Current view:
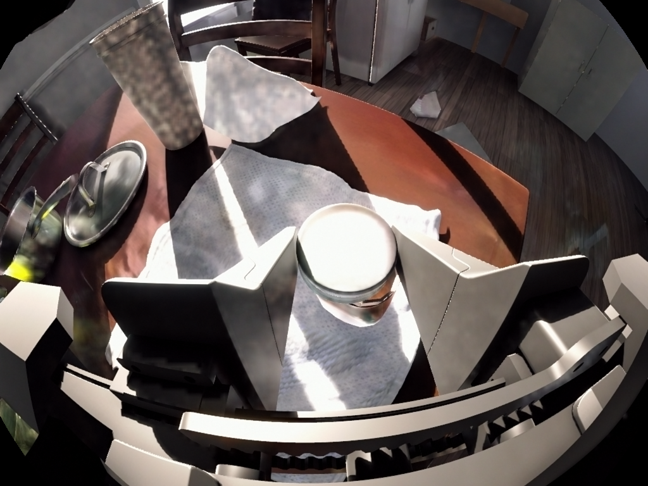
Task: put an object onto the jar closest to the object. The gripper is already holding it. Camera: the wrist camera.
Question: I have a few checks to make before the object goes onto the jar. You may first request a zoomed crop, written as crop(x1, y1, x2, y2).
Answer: crop(200, 130, 420, 350)
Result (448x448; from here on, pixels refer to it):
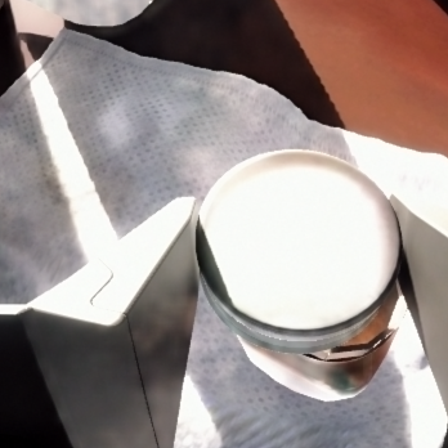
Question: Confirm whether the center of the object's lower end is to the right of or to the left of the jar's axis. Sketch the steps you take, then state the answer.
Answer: Lower end at (295, 260), jar at (339, 277)
Gap along the axis ≈ 8.3 mm
Pushed straight on, it lands at (293, 272)
Its miss has a component of 45.1 px to the left
Scale that way ≈ 4.29 px/mm
Offset = 45.1 / 4.29 = 10.5 mm
So: Left
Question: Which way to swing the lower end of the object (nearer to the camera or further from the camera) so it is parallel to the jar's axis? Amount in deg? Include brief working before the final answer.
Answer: If it were straight, the object would be seen about 20° from end-on
It's seen about 25° from end-on
Its top leans 25 - 20 = 5° further from the camera, so its lower end points nearer to the camera
So: 5° further
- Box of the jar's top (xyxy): [262, 208, 412, 353]
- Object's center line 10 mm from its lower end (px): (299, 239)
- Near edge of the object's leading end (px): (266, 350)
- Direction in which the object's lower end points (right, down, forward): [-0.01, 0.47, 0.88]
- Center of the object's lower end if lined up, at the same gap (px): (344, 265)
